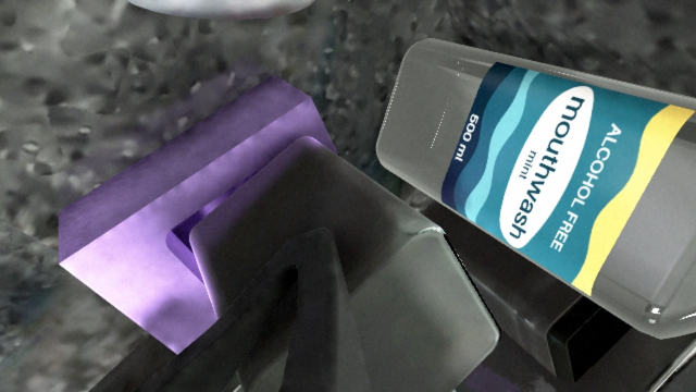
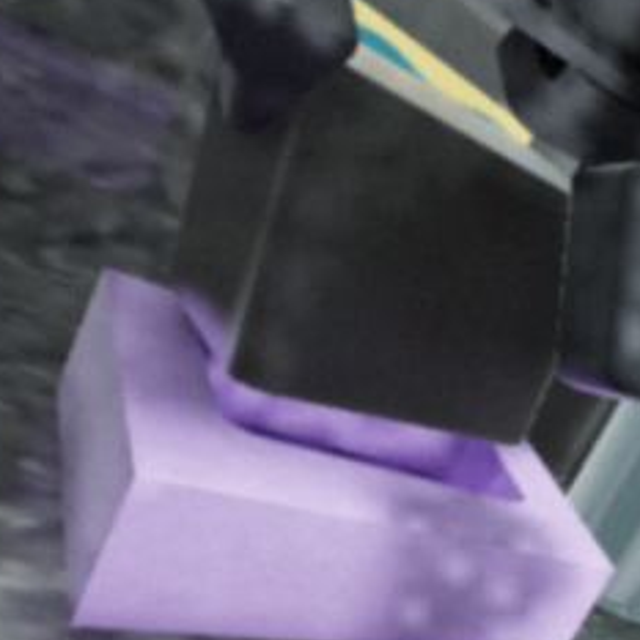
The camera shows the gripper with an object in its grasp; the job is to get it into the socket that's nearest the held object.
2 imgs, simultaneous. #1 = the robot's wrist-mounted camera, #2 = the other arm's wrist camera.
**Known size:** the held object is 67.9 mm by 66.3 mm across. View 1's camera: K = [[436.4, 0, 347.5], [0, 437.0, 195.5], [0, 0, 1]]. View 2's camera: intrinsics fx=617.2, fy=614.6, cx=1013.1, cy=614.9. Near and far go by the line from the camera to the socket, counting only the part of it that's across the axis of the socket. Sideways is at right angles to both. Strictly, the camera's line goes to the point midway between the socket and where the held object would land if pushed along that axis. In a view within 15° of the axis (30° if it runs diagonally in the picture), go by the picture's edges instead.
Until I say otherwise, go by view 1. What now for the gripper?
Tilt the object's rear end 5° away from the viewer, pivoting on its leading end. Roll it 7° clockwise, as seen from its rear end. Move the object 12 mm to the left and 4 mm away from the viewer. Then push it straight in.

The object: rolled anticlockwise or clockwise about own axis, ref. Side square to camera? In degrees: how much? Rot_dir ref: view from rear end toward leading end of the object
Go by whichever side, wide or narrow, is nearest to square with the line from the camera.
anticlockwise, 4°

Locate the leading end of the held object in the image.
[292, 232]

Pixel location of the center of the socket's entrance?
[266, 241]

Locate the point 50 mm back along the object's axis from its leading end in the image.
[342, 295]

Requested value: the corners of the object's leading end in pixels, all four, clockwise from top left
[180, 236], [308, 128], [380, 228], [279, 319]

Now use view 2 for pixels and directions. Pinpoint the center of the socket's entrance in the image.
[375, 419]

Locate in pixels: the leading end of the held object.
[364, 370]

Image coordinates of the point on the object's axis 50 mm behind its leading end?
[414, 225]

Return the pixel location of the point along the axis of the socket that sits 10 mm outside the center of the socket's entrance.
[389, 393]

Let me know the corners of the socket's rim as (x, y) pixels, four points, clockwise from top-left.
[192, 316], [472, 414], [531, 506], [223, 427]

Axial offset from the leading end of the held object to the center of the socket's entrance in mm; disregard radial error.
10 mm

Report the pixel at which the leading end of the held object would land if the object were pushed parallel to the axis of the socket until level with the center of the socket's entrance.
[350, 397]

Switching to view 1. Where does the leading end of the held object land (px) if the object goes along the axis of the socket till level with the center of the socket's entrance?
[283, 221]
